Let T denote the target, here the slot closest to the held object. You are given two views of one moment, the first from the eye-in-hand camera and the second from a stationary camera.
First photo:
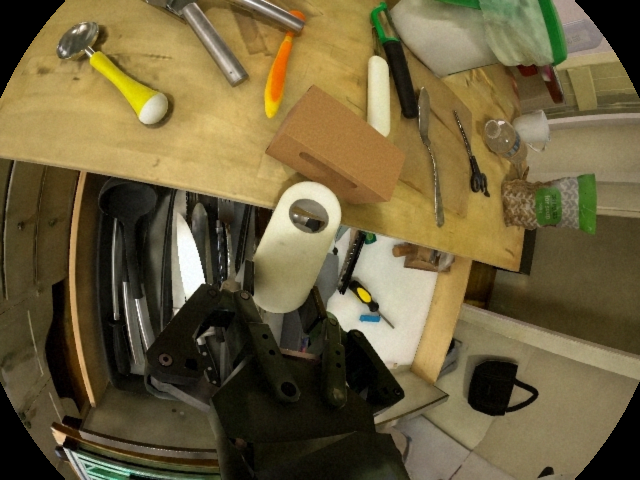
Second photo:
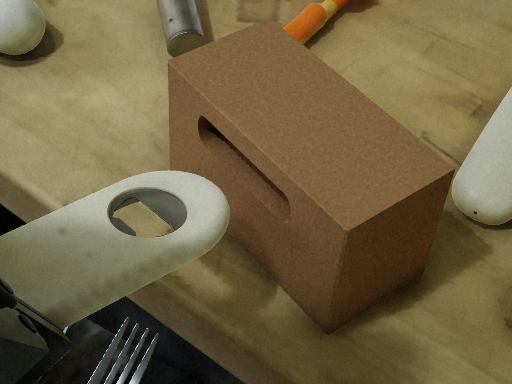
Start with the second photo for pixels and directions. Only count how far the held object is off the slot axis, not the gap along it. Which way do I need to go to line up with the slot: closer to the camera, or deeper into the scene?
Closer to the camera.
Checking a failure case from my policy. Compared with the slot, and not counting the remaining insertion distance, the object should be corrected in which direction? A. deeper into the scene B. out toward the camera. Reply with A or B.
B
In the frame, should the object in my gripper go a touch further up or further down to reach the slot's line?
up
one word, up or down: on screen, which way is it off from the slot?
down
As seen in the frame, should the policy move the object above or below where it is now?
Above
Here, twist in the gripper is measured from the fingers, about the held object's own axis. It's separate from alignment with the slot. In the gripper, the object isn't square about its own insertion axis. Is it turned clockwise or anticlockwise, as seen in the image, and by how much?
anticlockwise, 13°
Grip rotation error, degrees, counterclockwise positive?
+13°
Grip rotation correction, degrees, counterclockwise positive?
-13°
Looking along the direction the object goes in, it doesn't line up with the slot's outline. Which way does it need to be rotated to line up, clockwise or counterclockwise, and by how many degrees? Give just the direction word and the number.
clockwise 14
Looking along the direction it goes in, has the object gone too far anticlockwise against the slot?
Yes
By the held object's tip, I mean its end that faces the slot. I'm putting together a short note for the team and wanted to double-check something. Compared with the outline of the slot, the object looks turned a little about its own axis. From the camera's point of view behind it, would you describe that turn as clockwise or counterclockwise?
Counterclockwise
